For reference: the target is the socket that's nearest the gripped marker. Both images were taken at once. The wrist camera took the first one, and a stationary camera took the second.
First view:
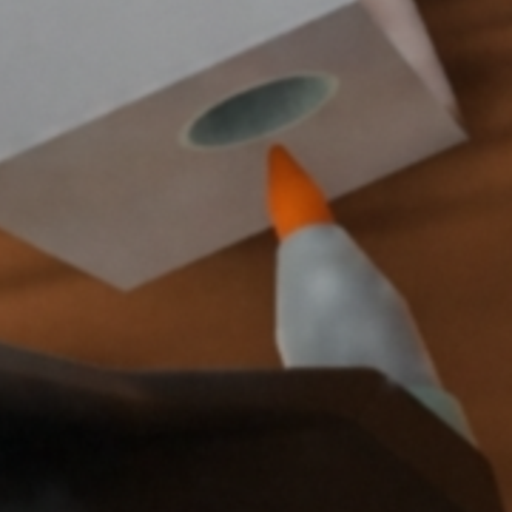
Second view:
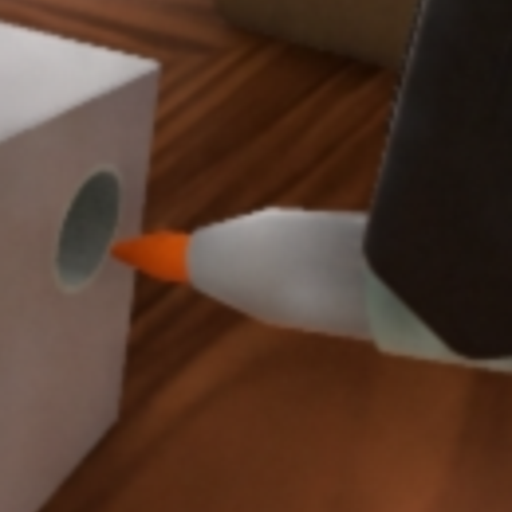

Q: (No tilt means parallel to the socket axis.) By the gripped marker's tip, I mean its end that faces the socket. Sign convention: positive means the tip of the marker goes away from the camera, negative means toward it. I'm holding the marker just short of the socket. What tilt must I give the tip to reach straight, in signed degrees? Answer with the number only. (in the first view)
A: -14
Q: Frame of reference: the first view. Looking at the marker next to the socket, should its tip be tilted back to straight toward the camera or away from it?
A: Its tip should be tilted back toward the camera.
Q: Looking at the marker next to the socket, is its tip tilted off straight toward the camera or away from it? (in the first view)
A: Its tip is tilted off away from the camera.
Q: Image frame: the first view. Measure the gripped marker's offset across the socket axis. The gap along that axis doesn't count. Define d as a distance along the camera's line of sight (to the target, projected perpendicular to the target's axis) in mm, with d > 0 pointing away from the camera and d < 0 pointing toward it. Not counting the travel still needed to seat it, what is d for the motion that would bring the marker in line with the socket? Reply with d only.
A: -1.5
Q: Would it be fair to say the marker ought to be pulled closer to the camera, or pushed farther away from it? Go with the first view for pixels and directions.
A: pulled
